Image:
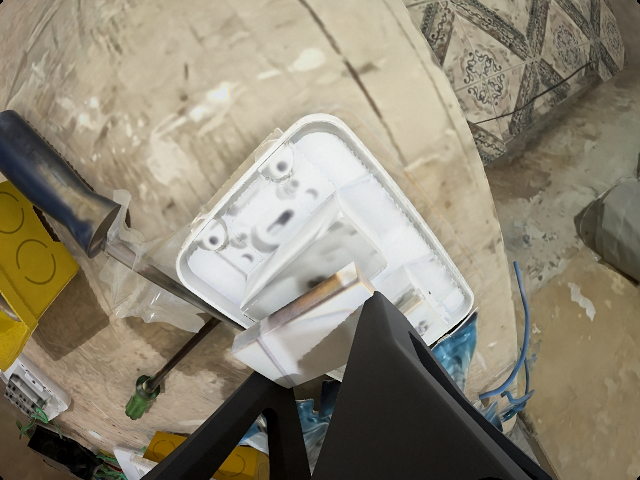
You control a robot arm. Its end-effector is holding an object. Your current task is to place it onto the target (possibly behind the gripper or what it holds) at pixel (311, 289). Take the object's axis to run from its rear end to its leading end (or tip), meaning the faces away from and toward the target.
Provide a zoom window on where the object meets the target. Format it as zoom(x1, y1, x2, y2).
zoom(140, 90, 450, 400)
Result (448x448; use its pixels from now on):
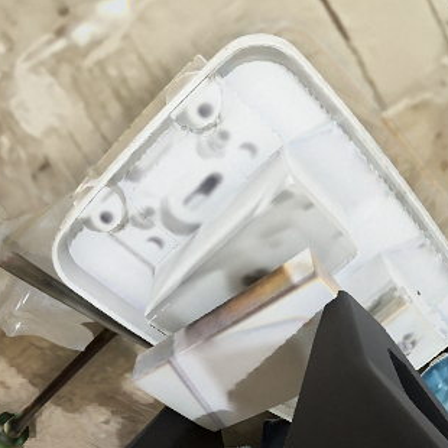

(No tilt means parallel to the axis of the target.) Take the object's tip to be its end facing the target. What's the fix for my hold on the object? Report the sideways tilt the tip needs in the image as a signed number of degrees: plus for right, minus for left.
-6°

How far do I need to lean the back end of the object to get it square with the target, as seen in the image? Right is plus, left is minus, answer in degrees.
6°

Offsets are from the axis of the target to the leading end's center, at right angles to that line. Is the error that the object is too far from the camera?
Yes

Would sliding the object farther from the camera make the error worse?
Yes

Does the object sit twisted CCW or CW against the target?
It sits twisted 6° CW.

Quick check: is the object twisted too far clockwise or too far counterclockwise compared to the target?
clockwise

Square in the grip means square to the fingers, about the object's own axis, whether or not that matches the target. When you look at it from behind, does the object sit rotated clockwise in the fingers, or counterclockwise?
clockwise

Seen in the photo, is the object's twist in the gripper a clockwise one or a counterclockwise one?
It's a clockwise twist.

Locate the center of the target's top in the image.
(247, 288)

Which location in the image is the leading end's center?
(254, 349)

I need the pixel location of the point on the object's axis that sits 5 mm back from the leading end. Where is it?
(254, 366)

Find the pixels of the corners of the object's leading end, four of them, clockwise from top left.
(134, 355), (309, 247), (379, 334), (216, 416)

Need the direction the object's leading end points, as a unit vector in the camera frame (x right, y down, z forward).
[-0.01, -0.44, 0.90]

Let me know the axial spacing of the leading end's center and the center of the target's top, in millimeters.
9.0 mm

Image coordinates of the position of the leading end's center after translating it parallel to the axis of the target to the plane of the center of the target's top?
(250, 322)
